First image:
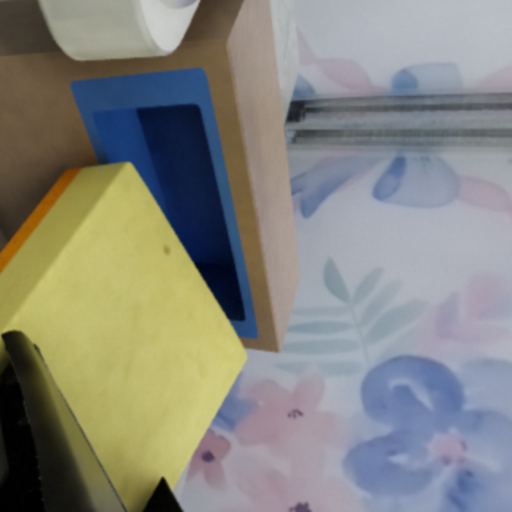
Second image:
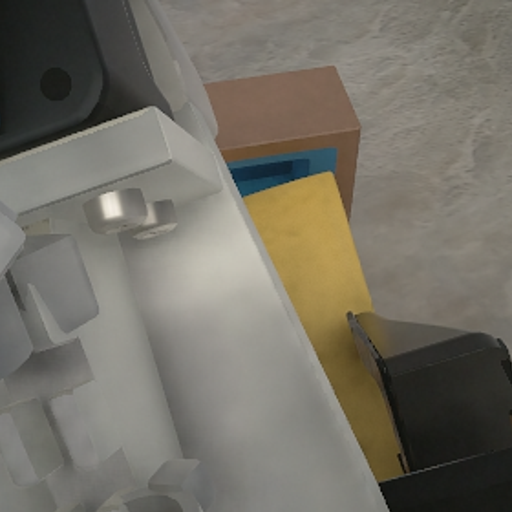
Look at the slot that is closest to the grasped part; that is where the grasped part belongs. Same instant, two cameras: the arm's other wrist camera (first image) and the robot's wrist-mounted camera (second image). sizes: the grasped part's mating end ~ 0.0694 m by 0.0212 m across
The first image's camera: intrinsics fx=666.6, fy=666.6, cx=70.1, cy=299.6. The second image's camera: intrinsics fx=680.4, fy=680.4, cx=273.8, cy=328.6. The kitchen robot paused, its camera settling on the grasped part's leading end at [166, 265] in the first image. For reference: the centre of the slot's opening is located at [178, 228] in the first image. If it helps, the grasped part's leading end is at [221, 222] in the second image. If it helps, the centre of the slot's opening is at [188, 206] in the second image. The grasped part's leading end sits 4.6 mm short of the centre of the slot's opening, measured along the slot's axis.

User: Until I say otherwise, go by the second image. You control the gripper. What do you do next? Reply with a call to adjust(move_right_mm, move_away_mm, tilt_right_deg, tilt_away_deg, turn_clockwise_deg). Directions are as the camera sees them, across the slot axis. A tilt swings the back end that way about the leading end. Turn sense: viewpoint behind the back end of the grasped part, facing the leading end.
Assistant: adjust(-8.5, -4.2, -1, -13, 14)
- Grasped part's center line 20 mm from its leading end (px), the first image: [125, 328]
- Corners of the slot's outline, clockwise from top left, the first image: [89, 108], [199, 104], [247, 322], [164, 312]
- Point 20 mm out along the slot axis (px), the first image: [153, 294]
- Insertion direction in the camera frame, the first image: [0.36, -0.79, 0.50]
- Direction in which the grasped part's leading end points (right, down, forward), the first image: [0.54, -0.76, 0.36]
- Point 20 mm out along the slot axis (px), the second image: [198, 258]
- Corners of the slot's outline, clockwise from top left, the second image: [52, 196], [310, 156], [307, 215], [74, 254]
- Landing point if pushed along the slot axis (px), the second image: [219, 210]
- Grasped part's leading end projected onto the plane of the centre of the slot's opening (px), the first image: [171, 251]
